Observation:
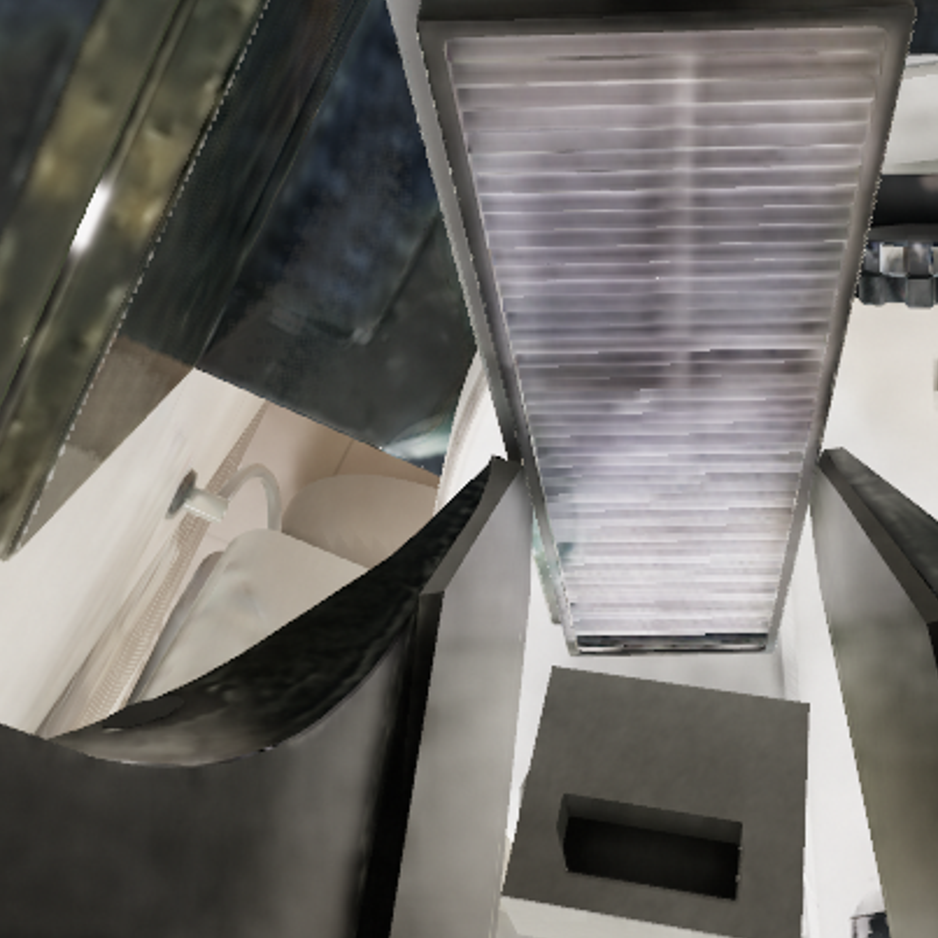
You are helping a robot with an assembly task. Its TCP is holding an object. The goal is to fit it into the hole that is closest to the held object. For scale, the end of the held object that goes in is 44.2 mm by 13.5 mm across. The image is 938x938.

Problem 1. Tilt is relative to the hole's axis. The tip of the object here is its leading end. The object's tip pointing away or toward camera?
away
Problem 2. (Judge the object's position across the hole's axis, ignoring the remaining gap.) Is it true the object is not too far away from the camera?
No
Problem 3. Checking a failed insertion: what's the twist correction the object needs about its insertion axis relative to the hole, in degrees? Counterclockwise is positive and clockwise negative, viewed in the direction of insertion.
-9.2°
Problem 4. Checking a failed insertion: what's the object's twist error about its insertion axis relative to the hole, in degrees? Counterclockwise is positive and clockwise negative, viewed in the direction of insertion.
9.2°
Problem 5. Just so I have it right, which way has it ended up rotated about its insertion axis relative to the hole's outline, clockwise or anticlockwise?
Anticlockwise
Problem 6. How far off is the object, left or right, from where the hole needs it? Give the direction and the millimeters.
6.1 mm right
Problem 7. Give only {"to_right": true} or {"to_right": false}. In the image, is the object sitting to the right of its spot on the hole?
{"to_right": true}
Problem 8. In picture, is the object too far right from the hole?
Yes
